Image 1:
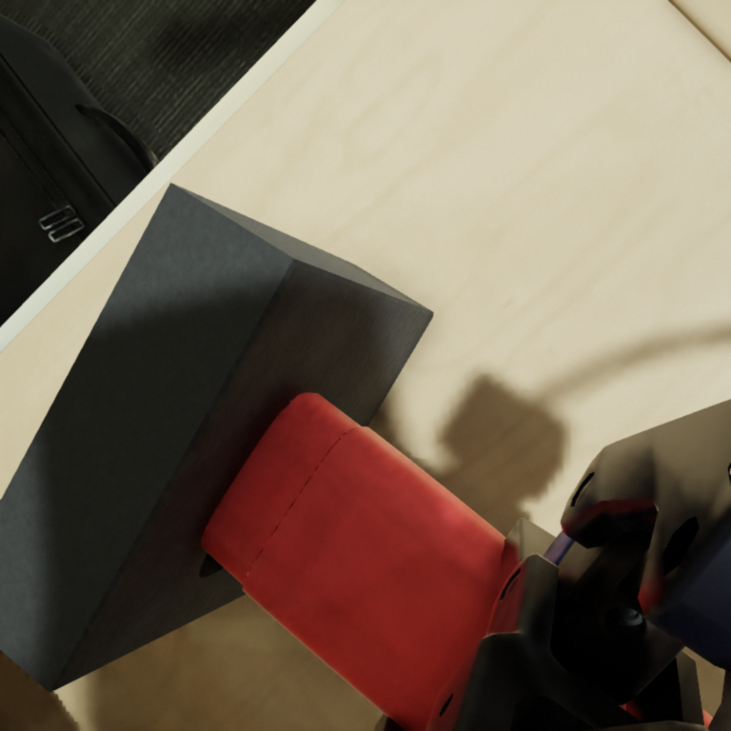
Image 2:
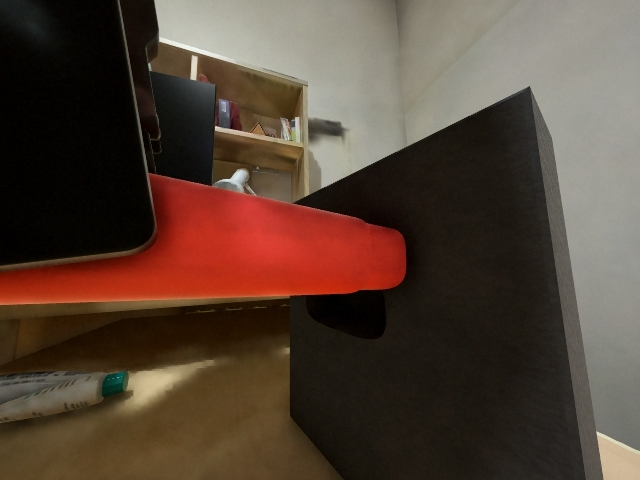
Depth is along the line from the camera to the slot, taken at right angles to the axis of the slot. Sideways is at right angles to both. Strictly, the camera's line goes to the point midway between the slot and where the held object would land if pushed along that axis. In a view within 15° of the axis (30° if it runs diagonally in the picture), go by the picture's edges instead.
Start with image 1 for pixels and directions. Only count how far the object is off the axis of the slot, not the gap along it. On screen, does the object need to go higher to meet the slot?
No
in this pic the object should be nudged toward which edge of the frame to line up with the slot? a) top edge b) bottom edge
b
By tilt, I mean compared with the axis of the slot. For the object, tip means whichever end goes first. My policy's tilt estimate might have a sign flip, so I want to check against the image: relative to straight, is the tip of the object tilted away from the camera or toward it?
The tip is tilted away from the camera.
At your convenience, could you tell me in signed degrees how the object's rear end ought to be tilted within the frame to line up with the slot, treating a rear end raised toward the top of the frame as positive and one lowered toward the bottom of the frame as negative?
+4.3°
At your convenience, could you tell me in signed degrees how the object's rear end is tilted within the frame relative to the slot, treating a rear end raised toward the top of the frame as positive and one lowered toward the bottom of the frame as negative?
-4.3°
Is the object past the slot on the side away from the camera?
No
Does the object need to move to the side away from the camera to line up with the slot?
Yes
